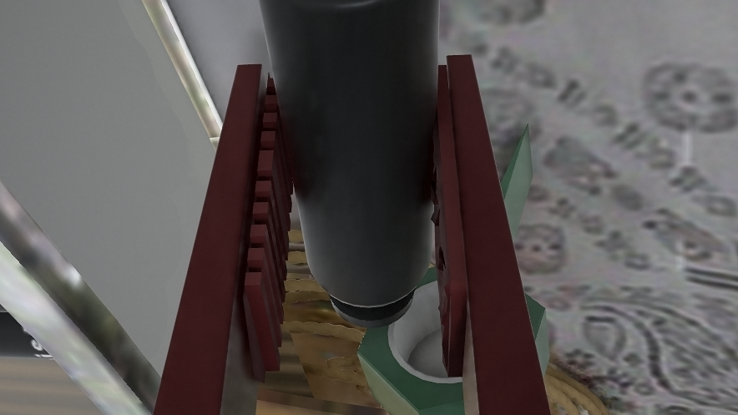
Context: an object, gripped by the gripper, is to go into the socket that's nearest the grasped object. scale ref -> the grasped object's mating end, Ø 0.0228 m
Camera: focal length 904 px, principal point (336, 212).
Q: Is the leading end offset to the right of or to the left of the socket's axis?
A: left
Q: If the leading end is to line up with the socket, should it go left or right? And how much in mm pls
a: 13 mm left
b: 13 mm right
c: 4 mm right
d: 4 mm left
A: b
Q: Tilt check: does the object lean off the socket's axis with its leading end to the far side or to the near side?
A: far side
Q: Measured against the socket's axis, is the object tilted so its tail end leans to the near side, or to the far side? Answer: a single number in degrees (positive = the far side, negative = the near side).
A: -9
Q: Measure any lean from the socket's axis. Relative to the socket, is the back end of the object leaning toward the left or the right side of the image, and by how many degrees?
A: Toward the right side, 7 degrees
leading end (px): (372, 292)
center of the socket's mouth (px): (449, 328)
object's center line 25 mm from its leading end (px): (365, 223)
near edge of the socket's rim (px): (464, 376)
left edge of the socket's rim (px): (394, 343)
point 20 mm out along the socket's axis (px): (436, 270)
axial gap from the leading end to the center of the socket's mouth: 16 mm
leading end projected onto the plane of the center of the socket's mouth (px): (386, 337)
